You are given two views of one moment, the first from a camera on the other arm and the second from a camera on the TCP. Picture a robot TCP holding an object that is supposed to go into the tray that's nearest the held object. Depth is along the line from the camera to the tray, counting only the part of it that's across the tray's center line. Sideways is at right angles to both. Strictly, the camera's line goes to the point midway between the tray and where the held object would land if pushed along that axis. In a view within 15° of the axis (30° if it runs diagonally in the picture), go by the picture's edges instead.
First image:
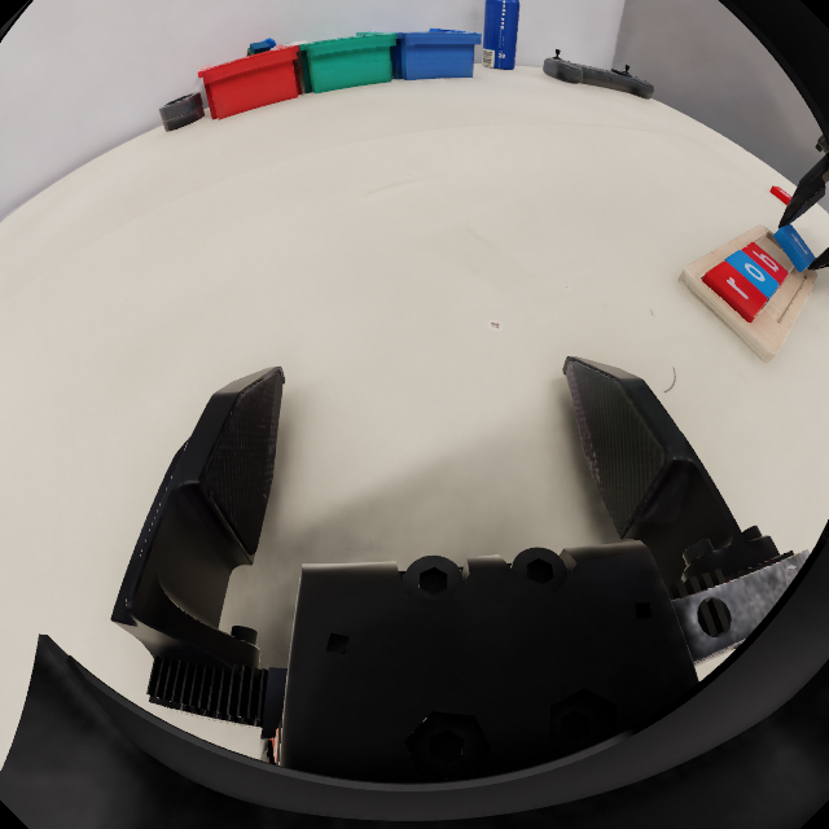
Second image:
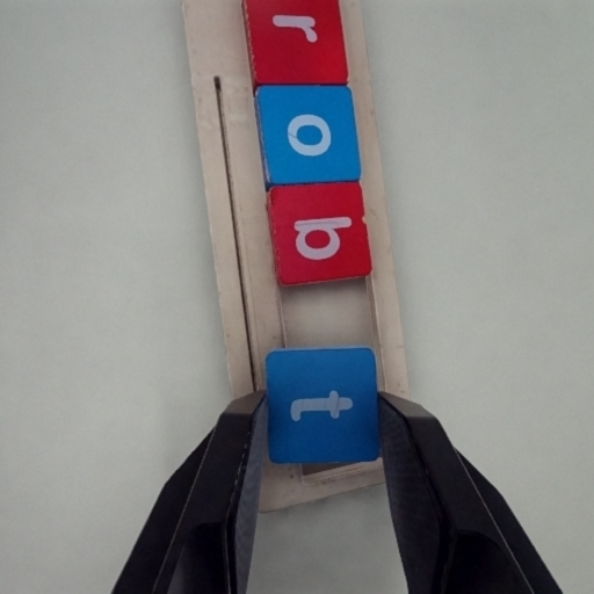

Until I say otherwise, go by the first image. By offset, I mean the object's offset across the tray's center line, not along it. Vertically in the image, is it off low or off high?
Low
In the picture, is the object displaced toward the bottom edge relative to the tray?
Yes
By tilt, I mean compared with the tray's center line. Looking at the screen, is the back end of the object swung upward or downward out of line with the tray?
downward
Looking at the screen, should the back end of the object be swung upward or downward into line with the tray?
upward
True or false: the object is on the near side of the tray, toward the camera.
False
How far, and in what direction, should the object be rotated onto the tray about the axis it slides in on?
5.4 degrees counterclockwise
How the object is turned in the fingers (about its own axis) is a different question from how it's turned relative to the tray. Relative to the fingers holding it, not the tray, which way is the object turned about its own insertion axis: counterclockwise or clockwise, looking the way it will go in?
Counterclockwise
